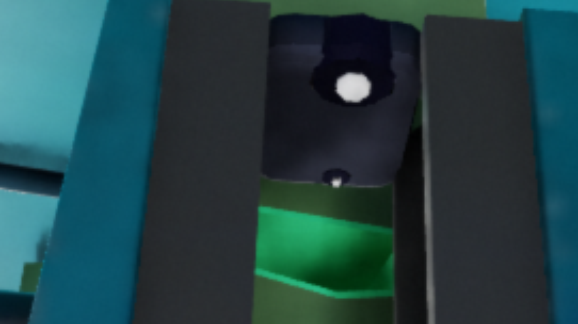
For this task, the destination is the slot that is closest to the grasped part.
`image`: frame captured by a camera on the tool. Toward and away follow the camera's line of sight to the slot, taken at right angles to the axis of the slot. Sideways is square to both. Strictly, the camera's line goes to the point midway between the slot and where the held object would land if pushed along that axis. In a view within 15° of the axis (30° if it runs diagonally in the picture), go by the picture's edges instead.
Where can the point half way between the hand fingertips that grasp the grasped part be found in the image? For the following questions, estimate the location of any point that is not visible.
(335, 106)
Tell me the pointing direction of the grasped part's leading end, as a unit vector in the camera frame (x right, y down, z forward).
[-0.10, 0.63, 0.77]
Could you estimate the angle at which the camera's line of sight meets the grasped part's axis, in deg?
34
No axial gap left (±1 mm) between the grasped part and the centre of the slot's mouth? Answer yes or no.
No
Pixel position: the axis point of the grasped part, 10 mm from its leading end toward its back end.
(335, 103)
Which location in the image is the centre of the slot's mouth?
(323, 255)
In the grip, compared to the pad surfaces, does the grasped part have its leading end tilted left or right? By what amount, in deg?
0 deg
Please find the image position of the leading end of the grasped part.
(323, 170)
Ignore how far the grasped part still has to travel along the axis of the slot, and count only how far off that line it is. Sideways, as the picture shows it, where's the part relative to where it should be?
Too far left
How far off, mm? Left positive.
3.8 mm
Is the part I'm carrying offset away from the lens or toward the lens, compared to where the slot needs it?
It's offset away from the lens.
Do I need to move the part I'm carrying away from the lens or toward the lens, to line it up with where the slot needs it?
I need to move it toward the lens.
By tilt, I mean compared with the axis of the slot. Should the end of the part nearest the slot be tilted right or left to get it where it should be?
left
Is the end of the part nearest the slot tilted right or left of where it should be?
right
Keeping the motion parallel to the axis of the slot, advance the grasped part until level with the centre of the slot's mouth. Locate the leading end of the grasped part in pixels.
(306, 201)
